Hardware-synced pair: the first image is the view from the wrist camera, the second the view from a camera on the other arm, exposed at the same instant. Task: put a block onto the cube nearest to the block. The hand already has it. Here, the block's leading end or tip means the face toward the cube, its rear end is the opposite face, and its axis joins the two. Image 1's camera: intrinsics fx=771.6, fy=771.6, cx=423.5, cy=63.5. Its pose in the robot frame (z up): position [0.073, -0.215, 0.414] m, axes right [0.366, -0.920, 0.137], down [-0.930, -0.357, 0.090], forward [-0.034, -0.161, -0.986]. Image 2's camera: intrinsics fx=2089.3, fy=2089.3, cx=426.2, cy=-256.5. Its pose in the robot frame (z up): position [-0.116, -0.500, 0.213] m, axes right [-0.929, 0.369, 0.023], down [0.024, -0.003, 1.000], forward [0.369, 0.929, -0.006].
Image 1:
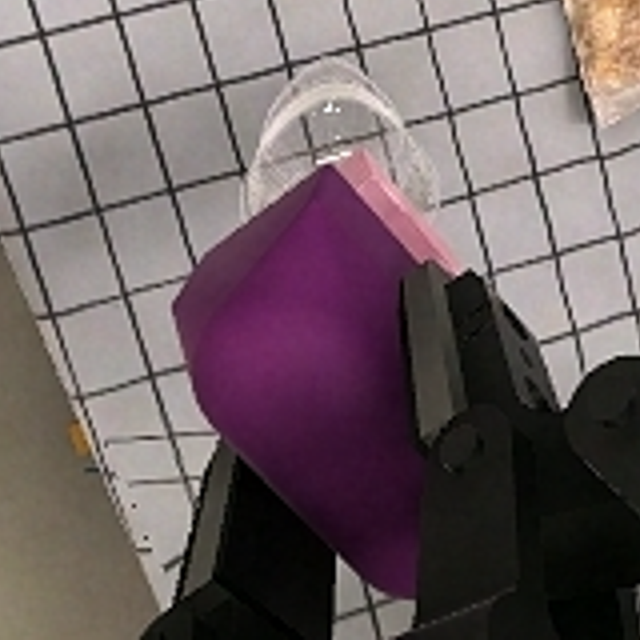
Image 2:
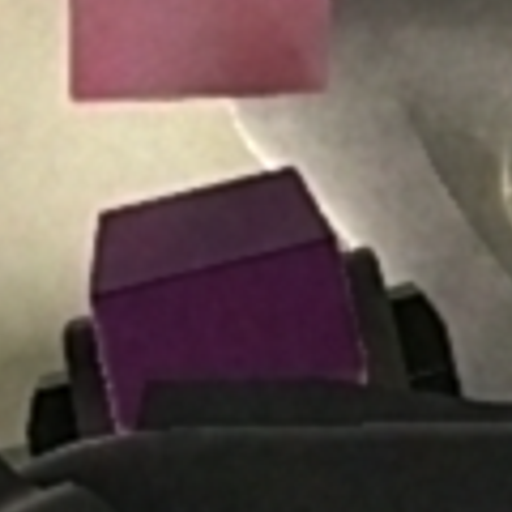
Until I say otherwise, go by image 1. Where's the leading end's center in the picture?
(372, 330)
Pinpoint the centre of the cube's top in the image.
(366, 289)
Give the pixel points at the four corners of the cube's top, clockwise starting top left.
(247, 282), (373, 174), (480, 296), (359, 401)
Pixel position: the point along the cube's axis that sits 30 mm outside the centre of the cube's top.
(377, 355)
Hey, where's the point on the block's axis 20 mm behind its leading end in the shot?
(366, 401)
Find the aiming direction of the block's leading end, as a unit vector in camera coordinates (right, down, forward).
[-0.02, -0.24, 0.97]
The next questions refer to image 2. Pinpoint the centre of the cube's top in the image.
(198, 81)
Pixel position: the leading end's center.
(203, 221)
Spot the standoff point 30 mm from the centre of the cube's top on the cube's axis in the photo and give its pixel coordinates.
(203, 301)
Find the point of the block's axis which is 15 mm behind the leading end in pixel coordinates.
(227, 330)
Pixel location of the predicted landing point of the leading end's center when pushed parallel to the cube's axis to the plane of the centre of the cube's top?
(200, 81)
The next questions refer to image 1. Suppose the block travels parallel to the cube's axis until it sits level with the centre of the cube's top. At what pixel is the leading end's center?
(365, 291)
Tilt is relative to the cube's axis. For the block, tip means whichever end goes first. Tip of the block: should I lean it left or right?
Left.
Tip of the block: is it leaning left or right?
Right.
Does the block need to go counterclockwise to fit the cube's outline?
Yes
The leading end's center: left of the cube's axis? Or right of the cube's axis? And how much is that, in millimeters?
0 mm
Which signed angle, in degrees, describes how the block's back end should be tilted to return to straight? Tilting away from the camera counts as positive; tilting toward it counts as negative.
-7.6°
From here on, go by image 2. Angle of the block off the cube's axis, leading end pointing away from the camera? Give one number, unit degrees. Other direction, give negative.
+2.3
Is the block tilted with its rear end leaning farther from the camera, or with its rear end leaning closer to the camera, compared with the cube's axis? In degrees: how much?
2.3 degrees closer
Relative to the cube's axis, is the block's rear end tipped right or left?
Right
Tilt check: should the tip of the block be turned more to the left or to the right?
right
